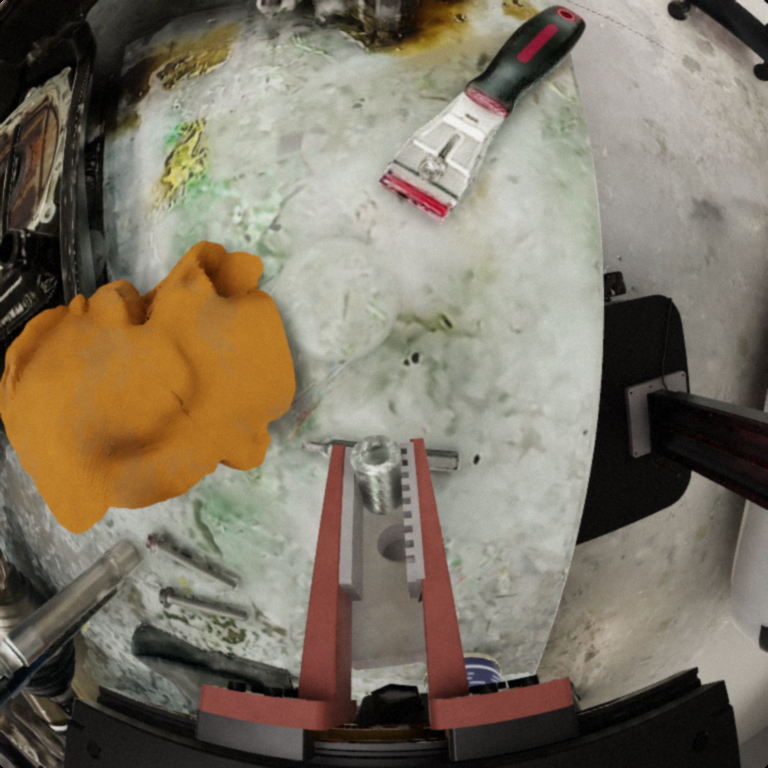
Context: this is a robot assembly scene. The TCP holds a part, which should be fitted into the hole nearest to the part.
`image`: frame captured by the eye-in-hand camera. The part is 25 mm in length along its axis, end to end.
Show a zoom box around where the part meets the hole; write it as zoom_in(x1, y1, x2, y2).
zoom_in(290, 400, 520, 630)
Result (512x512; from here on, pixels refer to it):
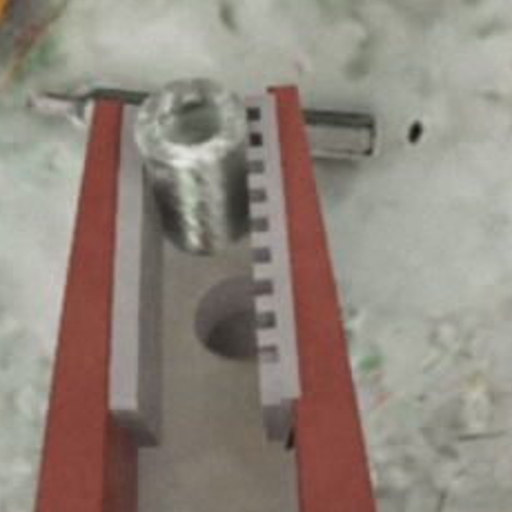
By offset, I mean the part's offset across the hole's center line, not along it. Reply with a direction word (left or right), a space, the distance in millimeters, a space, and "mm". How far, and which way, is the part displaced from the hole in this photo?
left 2 mm
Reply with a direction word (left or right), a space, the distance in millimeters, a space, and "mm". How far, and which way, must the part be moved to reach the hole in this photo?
right 2 mm
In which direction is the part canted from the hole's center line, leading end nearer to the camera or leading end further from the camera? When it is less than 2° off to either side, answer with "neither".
Further
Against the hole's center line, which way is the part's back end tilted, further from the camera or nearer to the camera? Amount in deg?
5° nearer
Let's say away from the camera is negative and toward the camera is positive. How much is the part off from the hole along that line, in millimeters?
+2 mm
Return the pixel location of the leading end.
(210, 219)
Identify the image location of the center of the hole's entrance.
(244, 318)
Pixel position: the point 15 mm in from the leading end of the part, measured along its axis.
(199, 164)
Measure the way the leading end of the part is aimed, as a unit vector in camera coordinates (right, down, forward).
[0.10, 0.72, 0.69]
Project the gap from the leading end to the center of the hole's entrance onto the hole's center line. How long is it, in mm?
38 mm
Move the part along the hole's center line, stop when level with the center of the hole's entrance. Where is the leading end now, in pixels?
(235, 330)
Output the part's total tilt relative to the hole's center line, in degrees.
5
